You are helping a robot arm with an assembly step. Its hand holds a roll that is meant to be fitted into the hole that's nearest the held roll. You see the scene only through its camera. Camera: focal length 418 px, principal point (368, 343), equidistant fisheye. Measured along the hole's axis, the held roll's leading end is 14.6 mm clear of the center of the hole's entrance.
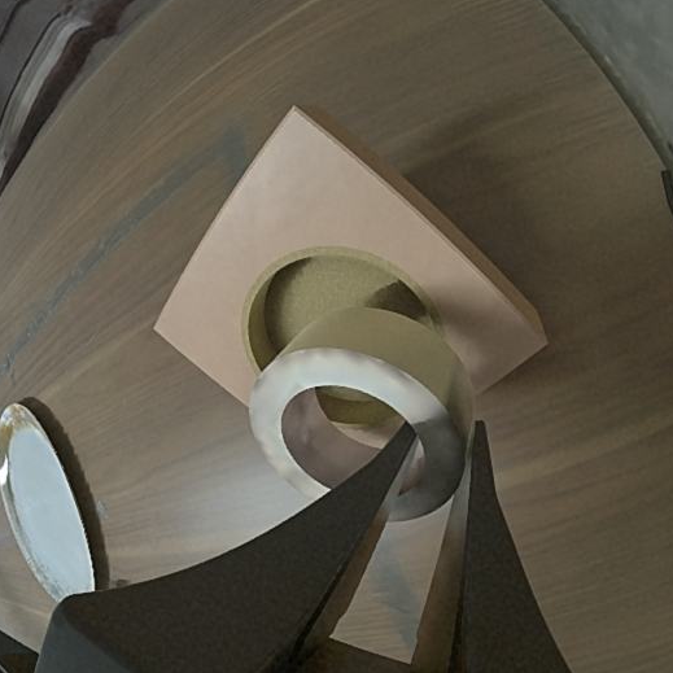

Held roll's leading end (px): (375, 399)
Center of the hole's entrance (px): (338, 349)
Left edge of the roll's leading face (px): (287, 358)
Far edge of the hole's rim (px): (317, 416)
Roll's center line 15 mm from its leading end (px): (361, 426)
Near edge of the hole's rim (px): (367, 261)
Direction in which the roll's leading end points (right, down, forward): [0.31, -0.47, 0.83]
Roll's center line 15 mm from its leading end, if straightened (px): (367, 428)
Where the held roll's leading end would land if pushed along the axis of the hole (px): (381, 375)
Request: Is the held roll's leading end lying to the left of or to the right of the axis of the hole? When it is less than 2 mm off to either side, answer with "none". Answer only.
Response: Right
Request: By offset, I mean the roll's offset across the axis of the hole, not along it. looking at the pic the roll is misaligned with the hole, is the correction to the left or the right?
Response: to the left
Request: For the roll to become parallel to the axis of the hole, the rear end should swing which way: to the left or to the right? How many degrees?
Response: 8 degrees right
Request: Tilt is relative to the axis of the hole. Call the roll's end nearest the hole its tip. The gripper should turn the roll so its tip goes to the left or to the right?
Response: So the tip goes to the left.
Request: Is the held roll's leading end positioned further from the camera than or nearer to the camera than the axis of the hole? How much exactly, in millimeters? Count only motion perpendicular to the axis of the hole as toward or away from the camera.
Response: 4.5 mm further
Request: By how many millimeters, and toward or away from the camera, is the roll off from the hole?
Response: 4.5 mm away from the camera.
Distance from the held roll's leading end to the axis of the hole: 19.1 mm
